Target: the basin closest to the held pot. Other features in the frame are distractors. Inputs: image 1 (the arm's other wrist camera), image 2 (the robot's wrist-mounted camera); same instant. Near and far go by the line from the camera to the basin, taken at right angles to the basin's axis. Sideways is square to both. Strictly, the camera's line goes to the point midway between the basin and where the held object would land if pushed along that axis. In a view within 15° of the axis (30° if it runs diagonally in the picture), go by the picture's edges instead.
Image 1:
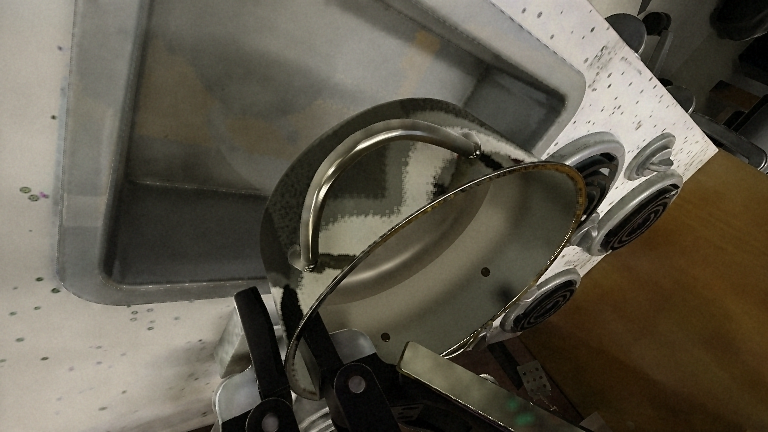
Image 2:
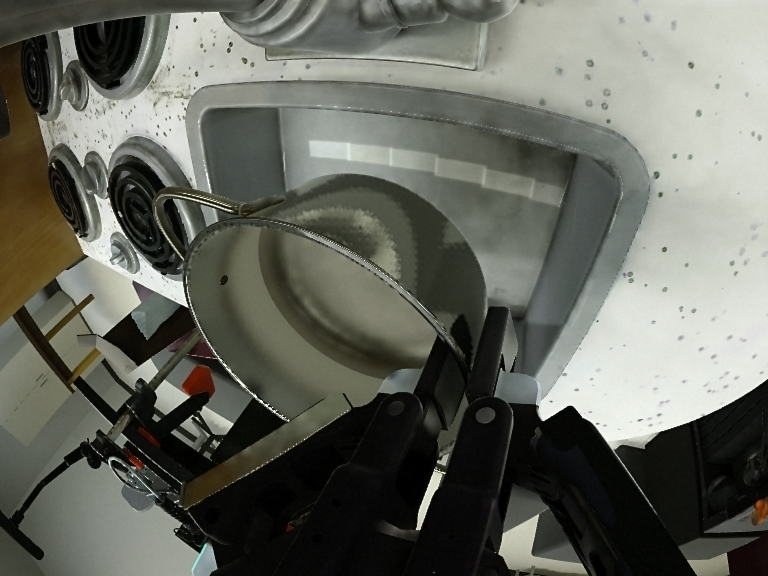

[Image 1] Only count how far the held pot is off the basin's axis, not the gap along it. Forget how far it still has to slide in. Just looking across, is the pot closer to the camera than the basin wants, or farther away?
closer
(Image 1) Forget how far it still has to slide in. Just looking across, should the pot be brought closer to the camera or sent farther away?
farther away
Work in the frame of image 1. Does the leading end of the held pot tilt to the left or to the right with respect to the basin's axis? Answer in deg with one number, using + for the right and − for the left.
-1
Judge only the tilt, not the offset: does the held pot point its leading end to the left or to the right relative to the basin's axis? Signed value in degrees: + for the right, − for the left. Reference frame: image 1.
-1
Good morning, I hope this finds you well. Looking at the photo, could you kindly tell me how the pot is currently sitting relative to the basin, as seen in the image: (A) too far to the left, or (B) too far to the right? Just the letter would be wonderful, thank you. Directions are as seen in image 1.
A
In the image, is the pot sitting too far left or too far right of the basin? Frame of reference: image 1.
Left
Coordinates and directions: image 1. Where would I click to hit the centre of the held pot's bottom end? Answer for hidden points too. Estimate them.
(376, 201)
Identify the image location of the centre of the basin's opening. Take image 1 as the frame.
(379, 177)
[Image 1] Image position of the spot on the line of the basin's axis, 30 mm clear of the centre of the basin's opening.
(407, 215)
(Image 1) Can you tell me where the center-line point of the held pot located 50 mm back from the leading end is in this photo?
(433, 279)
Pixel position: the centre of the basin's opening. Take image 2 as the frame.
(365, 258)
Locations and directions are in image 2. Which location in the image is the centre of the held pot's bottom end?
(371, 279)
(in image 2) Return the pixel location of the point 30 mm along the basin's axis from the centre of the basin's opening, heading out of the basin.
(340, 291)
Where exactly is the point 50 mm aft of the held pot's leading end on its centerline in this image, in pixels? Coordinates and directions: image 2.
(321, 351)
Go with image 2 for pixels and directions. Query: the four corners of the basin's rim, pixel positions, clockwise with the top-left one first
(195, 107), (631, 170), (521, 401), (240, 306)
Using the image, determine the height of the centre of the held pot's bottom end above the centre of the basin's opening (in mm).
18.5 mm
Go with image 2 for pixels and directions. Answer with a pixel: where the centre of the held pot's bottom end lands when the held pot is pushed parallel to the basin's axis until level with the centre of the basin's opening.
(385, 260)
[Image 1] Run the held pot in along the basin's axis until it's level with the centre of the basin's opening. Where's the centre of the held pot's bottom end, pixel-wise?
(360, 179)
